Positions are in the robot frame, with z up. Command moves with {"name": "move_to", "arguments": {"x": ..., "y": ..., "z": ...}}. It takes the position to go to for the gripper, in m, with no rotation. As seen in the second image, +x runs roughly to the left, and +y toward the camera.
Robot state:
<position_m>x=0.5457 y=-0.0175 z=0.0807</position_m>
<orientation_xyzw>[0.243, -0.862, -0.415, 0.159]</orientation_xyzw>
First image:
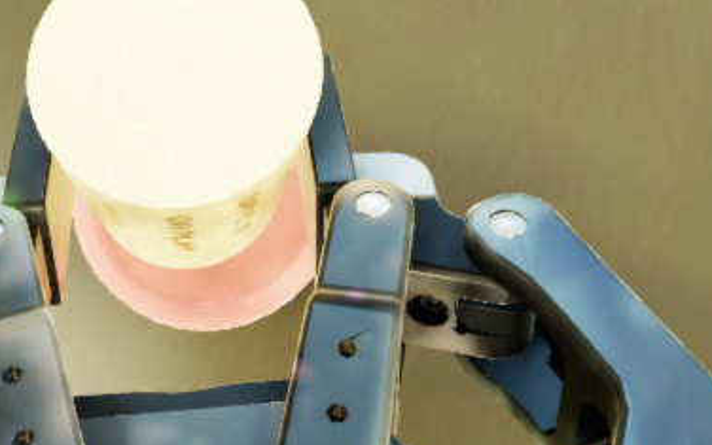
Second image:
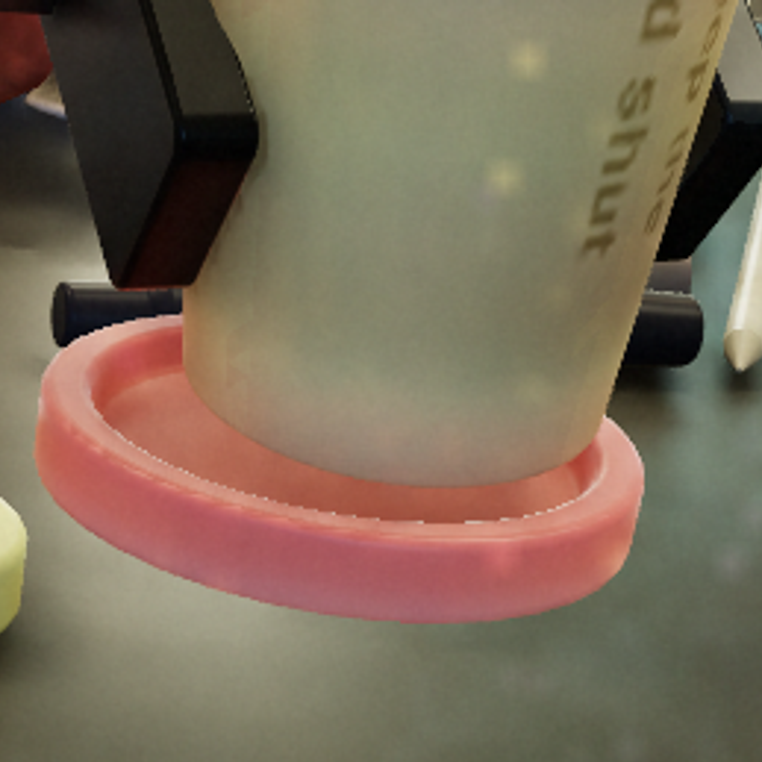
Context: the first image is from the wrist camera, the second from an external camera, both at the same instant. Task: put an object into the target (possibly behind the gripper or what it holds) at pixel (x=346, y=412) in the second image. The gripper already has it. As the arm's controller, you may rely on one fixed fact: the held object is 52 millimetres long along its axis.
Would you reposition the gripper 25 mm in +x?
{"name": "move_to", "arguments": {"x": 0.5707, "y": -0.0175, "z": 0.0807}}
